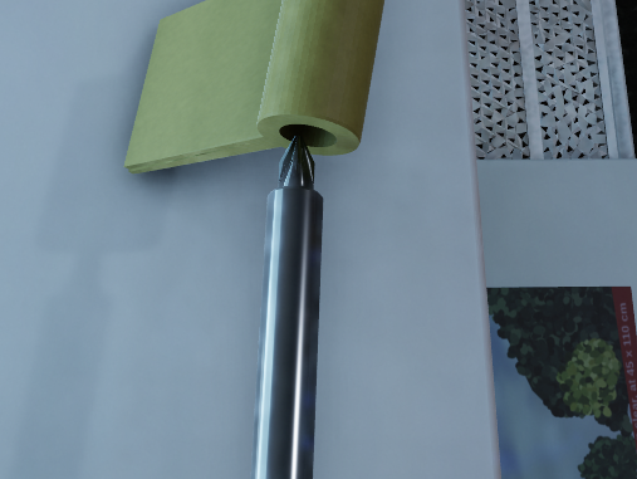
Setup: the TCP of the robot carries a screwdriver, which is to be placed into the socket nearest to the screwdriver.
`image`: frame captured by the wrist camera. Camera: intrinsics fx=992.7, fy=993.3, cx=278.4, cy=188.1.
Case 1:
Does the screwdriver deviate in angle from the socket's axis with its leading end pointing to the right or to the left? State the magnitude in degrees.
left, 7°

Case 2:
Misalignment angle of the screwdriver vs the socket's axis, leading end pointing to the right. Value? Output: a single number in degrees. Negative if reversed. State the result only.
-7

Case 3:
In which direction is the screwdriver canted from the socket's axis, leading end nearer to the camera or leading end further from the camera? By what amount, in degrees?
further, 5°

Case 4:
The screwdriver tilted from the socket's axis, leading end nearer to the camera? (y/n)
no

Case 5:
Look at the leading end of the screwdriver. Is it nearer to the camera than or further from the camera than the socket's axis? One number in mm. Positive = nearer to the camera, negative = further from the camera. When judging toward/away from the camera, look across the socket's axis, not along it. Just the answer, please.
-0.4
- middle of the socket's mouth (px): (308, 135)
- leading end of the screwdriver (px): (298, 136)
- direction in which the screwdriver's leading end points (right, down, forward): [0.05, -0.92, 0.38]

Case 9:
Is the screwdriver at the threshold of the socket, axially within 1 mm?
yes
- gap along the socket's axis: 0.2 mm
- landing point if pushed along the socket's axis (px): (298, 135)
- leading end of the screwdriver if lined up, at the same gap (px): (307, 136)
